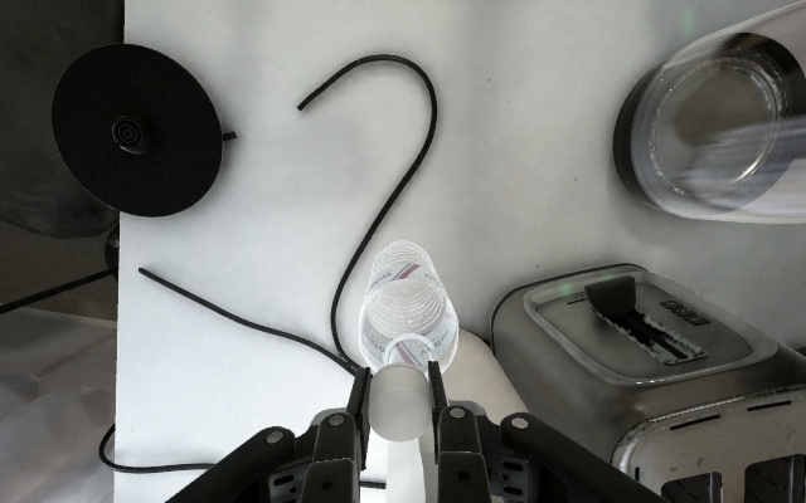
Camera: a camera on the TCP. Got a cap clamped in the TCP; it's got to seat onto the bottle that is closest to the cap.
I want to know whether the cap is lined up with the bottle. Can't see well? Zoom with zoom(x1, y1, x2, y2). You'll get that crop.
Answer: zoom(330, 340, 460, 470)
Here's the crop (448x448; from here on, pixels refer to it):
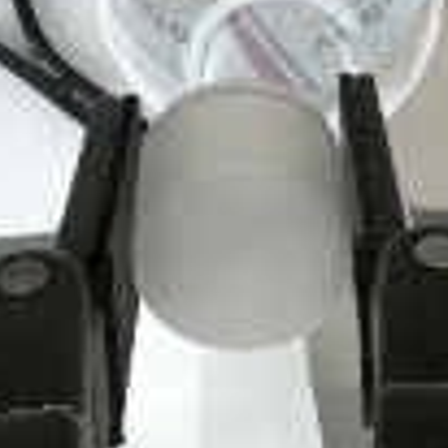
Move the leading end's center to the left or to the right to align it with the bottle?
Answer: Right
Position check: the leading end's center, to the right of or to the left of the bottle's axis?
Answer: Left
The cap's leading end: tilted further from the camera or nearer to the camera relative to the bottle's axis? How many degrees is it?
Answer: 0°
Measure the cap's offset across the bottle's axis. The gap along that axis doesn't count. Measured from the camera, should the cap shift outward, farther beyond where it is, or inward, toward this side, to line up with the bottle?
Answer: Inward
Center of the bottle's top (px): [282, 133]
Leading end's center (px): [239, 168]
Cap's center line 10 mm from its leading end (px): [240, 218]
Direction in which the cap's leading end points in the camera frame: [-0.02, -0.23, 0.97]
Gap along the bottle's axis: 3.7 mm
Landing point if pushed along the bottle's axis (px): [239, 151]
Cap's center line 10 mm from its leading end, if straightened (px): [241, 218]
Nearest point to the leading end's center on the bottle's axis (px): [283, 150]
